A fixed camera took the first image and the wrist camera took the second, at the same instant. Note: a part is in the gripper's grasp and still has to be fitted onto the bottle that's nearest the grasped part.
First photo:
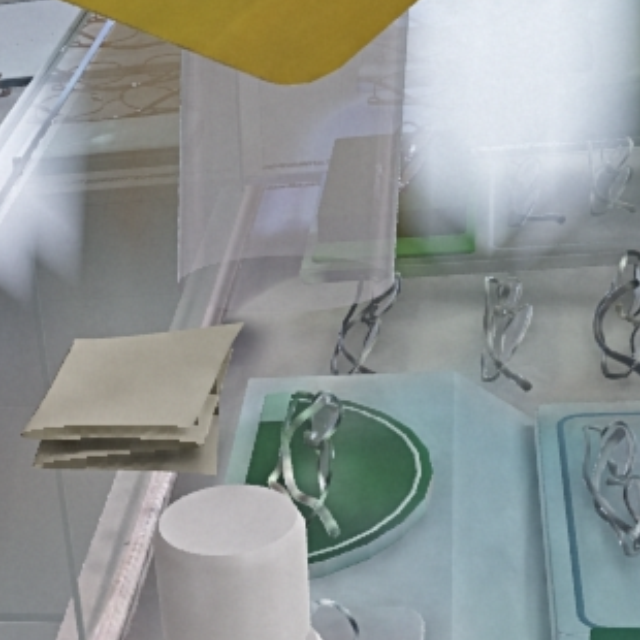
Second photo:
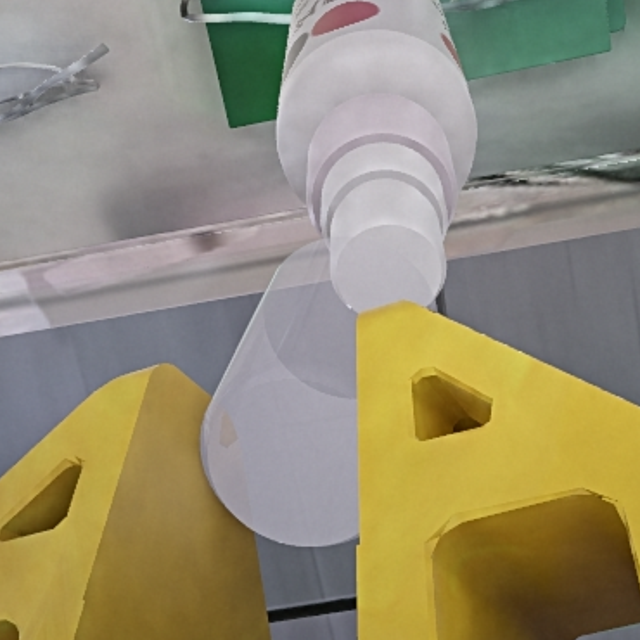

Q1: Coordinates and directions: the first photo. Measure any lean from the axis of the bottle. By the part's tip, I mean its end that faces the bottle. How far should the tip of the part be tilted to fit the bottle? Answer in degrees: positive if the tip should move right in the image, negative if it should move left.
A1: +4.8°
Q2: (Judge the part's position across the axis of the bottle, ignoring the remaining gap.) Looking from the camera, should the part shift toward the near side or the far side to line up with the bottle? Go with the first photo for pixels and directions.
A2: Near side
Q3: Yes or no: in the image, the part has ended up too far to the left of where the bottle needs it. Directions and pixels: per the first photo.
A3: No
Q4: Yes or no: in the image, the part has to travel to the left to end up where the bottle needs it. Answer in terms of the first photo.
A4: Yes
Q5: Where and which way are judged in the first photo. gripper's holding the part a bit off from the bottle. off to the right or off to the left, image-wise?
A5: to the right
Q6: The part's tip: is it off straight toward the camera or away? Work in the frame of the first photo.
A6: Toward, by 7.0°.
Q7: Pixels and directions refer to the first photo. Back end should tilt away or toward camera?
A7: toward
